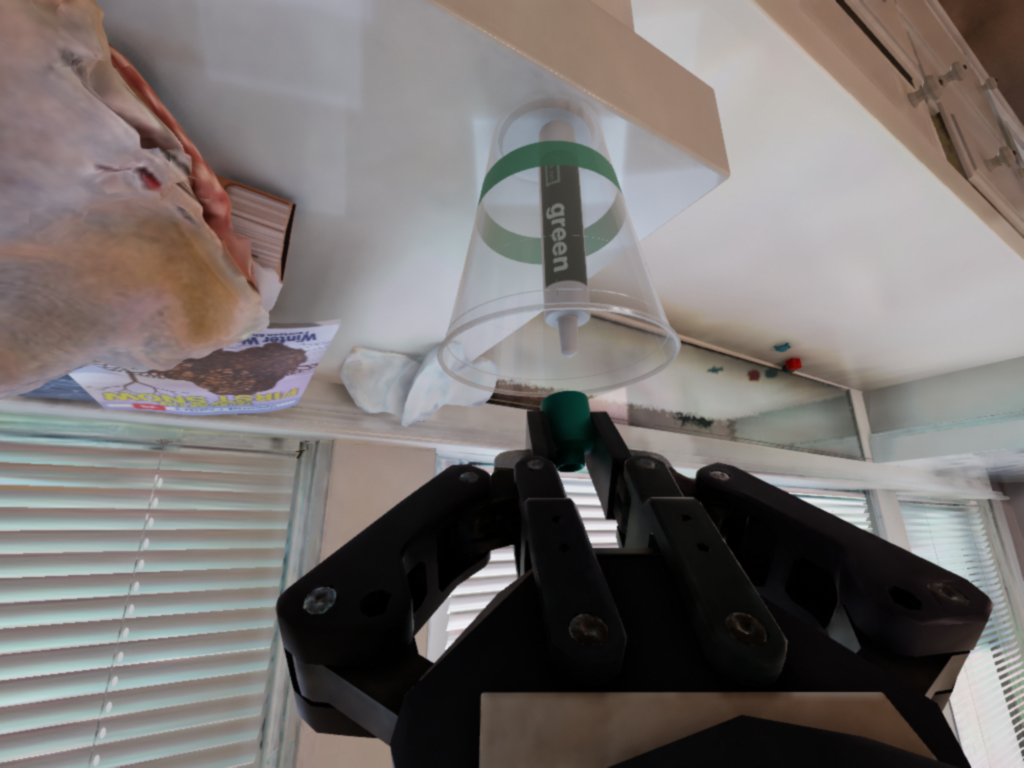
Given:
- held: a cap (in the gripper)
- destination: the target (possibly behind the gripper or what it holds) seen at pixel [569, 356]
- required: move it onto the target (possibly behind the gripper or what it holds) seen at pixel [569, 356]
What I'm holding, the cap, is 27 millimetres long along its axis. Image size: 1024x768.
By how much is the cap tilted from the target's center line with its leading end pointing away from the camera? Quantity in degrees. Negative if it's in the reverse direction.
13
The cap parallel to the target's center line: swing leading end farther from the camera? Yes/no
no
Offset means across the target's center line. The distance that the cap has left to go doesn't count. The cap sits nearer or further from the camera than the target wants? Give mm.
Further, 7.0 mm.
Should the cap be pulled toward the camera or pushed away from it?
pulled
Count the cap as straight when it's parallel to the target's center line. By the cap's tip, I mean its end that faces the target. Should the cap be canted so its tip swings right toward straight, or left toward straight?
Right
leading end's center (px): (563, 400)
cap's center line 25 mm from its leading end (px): (569, 462)
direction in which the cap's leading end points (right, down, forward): [-0.02, -0.86, 0.52]
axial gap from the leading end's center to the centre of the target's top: 15.6 mm
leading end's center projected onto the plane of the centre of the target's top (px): (562, 363)
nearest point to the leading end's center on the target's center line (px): (571, 395)
